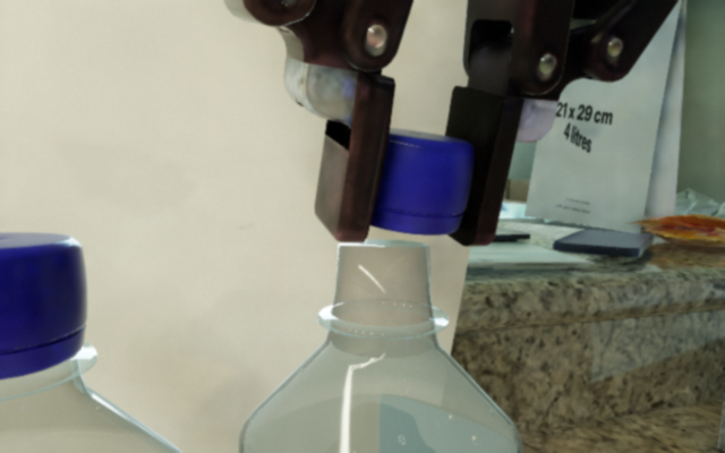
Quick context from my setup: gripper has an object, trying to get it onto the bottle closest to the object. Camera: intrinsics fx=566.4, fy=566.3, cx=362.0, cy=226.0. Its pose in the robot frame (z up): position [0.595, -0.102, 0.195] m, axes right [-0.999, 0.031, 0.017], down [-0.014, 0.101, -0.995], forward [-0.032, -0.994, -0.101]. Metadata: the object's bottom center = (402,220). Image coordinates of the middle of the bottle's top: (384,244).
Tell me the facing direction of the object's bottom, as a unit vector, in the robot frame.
[0.12, -0.14, -0.98]

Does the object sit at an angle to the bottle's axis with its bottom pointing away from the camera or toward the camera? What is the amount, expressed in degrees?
Away, 8 degrees

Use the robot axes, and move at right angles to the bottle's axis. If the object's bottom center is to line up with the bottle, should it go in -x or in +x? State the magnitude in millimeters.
+x, 4.6 mm

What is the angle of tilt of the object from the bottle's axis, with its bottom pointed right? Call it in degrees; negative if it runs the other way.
-7

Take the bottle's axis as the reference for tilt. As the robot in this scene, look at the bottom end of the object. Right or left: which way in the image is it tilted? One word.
left

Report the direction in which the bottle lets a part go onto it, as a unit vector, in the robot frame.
[0.00, 0.00, -1.00]

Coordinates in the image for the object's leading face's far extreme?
(402,208)

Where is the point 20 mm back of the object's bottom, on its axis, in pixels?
(415,141)

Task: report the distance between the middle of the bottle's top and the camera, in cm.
14.2 cm

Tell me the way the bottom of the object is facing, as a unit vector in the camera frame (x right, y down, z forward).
[-0.14, 0.96, 0.24]

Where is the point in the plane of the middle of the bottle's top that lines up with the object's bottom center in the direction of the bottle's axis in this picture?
(401,243)
